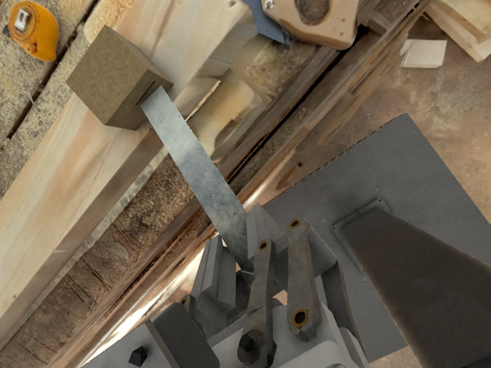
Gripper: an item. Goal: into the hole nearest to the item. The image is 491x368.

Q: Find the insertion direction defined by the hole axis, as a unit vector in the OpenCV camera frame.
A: [-0.69, -0.72, 0.10]

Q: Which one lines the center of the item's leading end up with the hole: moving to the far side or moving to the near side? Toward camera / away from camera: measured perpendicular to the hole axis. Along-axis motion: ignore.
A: near side

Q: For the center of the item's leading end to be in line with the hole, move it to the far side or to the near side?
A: near side

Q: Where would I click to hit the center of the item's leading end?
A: (150, 96)

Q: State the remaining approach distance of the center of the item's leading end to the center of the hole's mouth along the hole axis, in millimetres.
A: 3.1 mm

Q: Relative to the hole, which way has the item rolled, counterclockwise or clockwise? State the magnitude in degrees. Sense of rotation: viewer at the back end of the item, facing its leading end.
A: clockwise, 3°

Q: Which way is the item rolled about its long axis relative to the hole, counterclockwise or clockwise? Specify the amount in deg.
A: clockwise, 3°

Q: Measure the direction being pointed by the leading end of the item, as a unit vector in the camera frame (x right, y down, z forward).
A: [-0.55, -0.79, 0.28]

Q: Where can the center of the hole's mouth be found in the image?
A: (145, 93)

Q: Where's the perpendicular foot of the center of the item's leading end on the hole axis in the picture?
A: (147, 95)

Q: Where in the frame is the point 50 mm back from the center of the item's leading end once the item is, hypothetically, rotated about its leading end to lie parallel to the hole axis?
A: (186, 133)

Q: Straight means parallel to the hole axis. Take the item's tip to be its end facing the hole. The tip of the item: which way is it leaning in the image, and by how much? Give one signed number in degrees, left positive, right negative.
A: -9°

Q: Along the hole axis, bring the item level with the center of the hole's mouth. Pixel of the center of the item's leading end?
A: (148, 93)

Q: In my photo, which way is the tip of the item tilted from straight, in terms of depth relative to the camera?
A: Away from the camera

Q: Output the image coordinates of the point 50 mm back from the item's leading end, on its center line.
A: (176, 135)

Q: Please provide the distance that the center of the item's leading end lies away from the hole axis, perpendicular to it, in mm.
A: 4.2 mm
